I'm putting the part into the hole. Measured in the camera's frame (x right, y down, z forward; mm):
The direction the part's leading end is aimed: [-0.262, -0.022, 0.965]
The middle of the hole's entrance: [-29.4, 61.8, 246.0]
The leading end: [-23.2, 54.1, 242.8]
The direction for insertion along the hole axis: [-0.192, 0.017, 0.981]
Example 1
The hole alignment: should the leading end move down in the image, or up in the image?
Down
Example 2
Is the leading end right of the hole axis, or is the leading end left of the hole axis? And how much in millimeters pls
5.4 mm right
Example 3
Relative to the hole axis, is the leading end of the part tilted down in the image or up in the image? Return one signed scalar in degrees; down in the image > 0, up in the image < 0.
-2.2
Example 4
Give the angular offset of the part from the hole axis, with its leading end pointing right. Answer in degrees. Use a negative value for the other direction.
-4.2
